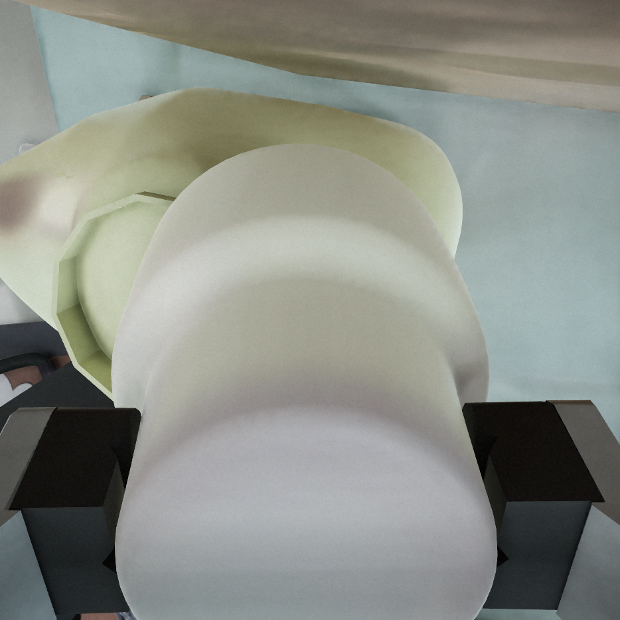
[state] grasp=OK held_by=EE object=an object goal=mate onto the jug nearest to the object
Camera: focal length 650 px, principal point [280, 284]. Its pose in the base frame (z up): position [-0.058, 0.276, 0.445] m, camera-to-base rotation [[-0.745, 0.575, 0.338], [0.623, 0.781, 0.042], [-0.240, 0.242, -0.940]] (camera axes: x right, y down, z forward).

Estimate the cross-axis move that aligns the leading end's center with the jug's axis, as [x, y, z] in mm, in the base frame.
[32.0, -14.9, 0.0]
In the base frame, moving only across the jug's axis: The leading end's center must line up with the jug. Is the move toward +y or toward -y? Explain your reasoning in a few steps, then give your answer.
Move to the right ≈ -34.2 mm, along [-0.77, 0.64, 0.00]
Move toward the bottom of the picture ≈ 9.1 mm, along [0.64, 0.77, 0.00]
y: -34.2 × 0.64 + 9.1 × 0.77 = -14.9 mm
Answer: -y
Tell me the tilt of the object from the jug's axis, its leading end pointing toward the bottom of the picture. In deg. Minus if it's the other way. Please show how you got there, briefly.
Leading end at [295, 290]
50 mm back along its center line: [302, 463]
If it were straight, that would be at [206, 393]
The difference has a component of 67.8 px toward the bottom of the picture
At about 7.45 px/mm, that's 67.8 / 7.45 = 9.1 mm
Its tail end leans asin(9.1 / 50) = 10° that way, so its leading end points toward the top of the picture
Answer: -10
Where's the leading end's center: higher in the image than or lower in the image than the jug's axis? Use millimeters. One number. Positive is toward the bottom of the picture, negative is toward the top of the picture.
-9.1
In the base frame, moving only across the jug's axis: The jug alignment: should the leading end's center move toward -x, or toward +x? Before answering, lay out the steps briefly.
Move to the right ≈ -34.2 mm, along [-0.77, 0.64, 0.00]
Move toward the bottom of the picture ≈ 9.1 mm, along [0.64, 0.77, 0.00]
x: -34.2 × -0.77 + 9.1 × 0.64 = 32.2 mm
Answer: +x
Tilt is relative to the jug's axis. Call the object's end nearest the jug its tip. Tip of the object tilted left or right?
Left
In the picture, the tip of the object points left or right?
left
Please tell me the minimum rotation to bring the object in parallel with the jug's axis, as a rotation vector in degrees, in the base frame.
[17, 3, 0]
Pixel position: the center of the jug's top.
[153, 310]
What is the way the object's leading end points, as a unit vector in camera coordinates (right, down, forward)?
[0.01, -0.42, 0.91]
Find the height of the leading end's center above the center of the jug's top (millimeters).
8.5
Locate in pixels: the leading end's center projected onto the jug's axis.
[136, 322]
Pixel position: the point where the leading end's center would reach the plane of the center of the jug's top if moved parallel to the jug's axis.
[304, 280]
